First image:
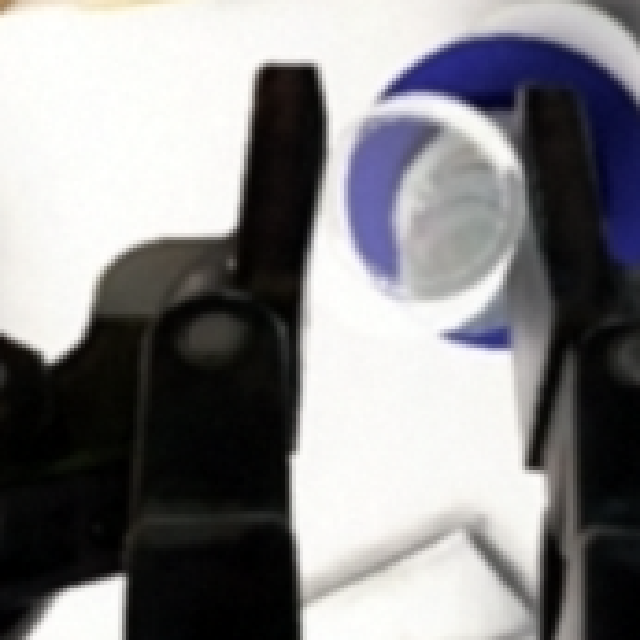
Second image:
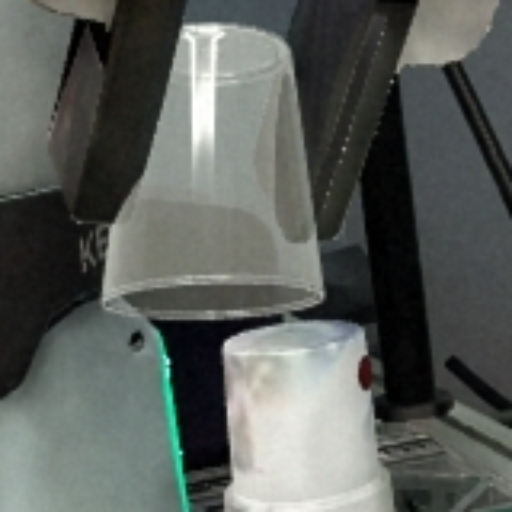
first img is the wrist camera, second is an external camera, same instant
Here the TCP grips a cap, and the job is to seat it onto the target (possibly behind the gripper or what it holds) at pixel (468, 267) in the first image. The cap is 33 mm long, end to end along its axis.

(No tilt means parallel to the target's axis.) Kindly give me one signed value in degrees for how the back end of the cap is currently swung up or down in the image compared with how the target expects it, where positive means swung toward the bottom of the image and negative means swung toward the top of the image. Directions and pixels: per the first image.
-16°
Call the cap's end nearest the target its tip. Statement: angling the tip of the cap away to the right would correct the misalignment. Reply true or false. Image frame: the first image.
true
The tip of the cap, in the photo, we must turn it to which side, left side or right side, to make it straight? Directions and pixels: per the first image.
right
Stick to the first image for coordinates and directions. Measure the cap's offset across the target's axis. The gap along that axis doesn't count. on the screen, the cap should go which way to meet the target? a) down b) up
a
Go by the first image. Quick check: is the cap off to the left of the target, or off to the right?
It's off to the left.
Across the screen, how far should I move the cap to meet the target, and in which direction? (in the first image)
7.5 mm to the right
